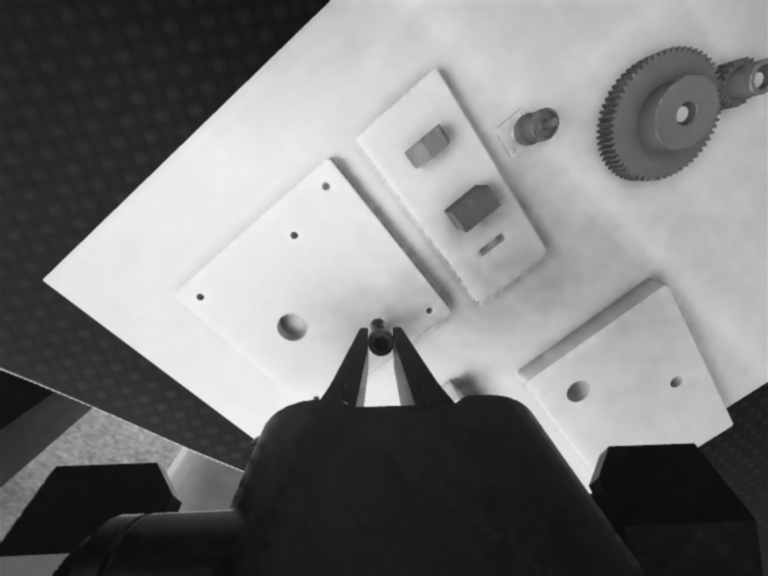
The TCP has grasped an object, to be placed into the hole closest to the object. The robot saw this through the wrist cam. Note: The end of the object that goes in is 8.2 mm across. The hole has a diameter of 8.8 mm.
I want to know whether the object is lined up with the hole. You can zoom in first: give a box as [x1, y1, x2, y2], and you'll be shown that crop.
[330, 290, 430, 390]
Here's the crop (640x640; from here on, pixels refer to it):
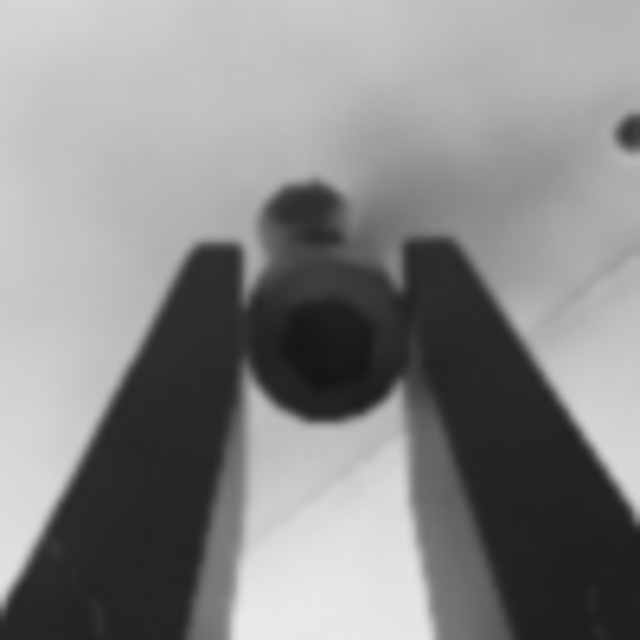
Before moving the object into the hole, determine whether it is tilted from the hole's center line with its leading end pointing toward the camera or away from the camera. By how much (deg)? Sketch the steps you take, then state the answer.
If it were straight, the object would be seen about 27° from end-on
It's seen about 11° from end-on
Its rear end leans 27 - 11 = 16° toward the camera, so its leading end points away from the camera
Final answer: away, 16 deg
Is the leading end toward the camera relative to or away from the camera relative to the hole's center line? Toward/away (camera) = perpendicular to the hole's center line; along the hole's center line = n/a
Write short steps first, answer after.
Leading end at (317, 272), hole at (307, 227)
Gap along the axis ≈ 3.5 mm
Pushed straight in, it lands at (313, 255)
Its miss has a component of 29.2 px away from the camera
Scale that way ≈ 9.72 px/mm
Offset = 29.2 / 9.72 = 3.0 mm
Final answer: away
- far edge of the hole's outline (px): (315, 269)
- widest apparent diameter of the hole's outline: 96 px
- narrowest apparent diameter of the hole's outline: 87 px
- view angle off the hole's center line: 26 deg
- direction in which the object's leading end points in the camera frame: [-0.04, -0.05, 1.00]
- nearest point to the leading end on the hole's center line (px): (310, 243)
